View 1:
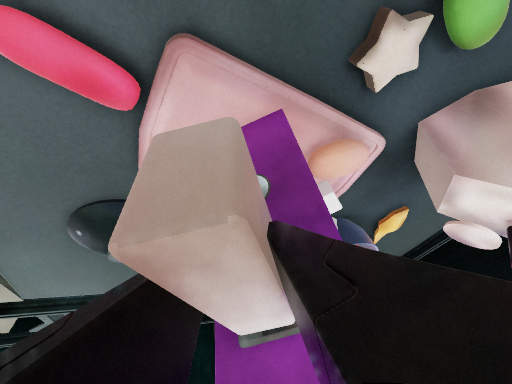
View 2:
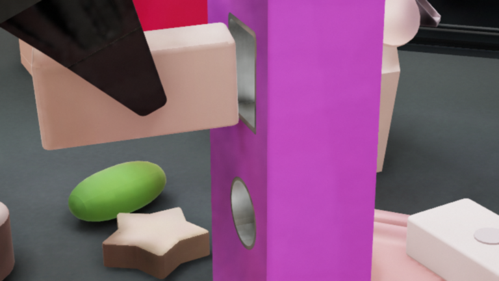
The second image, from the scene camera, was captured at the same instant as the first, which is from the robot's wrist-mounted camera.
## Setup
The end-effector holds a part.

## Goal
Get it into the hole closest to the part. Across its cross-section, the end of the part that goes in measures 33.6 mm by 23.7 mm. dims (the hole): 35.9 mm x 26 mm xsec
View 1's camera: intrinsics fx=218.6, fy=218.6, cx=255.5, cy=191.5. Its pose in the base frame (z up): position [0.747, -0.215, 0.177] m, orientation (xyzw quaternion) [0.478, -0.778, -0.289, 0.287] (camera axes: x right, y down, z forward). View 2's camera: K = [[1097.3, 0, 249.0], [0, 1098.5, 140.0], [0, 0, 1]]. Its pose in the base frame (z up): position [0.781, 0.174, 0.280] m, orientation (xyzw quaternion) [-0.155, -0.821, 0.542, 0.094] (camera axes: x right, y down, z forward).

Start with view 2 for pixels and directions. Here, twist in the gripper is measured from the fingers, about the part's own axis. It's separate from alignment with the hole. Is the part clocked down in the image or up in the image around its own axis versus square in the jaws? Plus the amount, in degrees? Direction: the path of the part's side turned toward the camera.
3° down
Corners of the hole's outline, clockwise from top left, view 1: (235, 259), (282, 243), (303, 327), (242, 341)
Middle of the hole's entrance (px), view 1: (264, 288)
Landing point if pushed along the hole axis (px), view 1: (264, 289)
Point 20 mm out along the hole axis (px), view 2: (190, 79)
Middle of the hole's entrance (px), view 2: (242, 72)
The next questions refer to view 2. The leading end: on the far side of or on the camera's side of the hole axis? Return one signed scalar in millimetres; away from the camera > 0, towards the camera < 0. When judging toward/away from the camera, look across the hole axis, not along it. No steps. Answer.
0.0
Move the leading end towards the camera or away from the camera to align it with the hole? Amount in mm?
0.0 mm
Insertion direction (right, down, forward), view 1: [0.38, 0.58, 0.72]
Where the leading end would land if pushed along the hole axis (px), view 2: (241, 71)
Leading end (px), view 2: (233, 72)
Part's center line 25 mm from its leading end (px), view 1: (246, 262)
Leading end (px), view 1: (262, 287)
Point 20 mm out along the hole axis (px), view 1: (246, 274)
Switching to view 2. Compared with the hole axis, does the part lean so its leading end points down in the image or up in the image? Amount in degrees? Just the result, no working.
1° down
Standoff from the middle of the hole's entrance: 3.3 mm
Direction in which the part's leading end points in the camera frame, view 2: [0.98, -0.13, 0.17]
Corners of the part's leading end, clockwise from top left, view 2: (225, 19), (237, 40), (241, 126), (229, 101)
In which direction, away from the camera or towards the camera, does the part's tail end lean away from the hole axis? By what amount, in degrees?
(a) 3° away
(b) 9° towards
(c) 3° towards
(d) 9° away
d
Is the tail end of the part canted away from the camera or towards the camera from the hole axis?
Away
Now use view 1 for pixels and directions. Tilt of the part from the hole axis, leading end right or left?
Left
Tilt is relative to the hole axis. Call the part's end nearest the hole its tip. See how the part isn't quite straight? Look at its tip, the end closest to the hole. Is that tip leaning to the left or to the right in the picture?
Left
